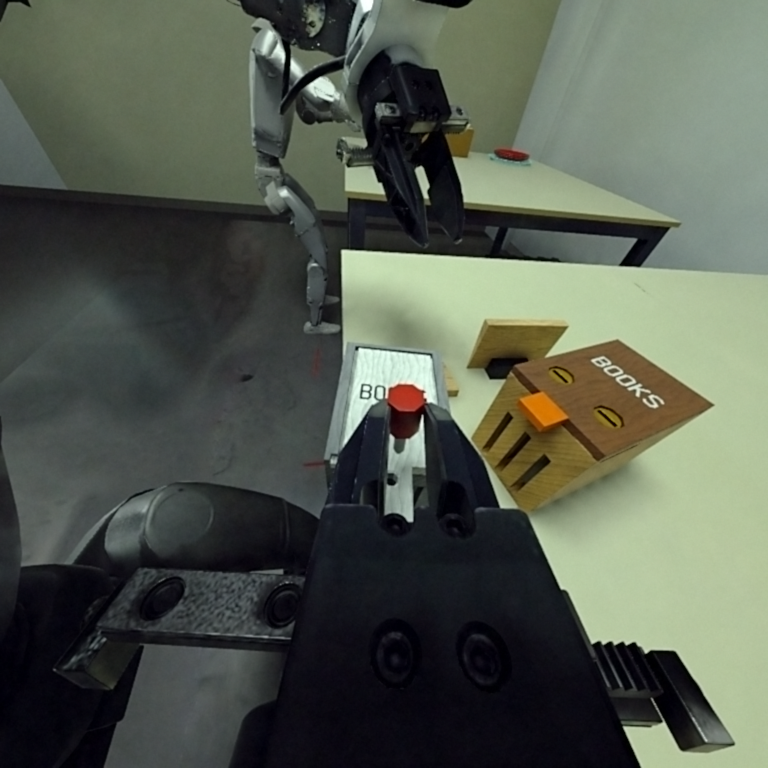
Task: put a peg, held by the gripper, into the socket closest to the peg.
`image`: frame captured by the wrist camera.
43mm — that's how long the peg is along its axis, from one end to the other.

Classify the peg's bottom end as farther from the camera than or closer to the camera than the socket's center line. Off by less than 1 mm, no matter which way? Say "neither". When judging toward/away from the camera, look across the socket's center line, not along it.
Farther

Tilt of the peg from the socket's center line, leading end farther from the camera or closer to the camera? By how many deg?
0°
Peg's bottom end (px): [398, 451]
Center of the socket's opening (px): [391, 478]
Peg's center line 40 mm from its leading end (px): [405, 401]
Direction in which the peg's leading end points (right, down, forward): [-0.04, 0.70, 0.72]
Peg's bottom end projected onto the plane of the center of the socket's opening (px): [395, 462]
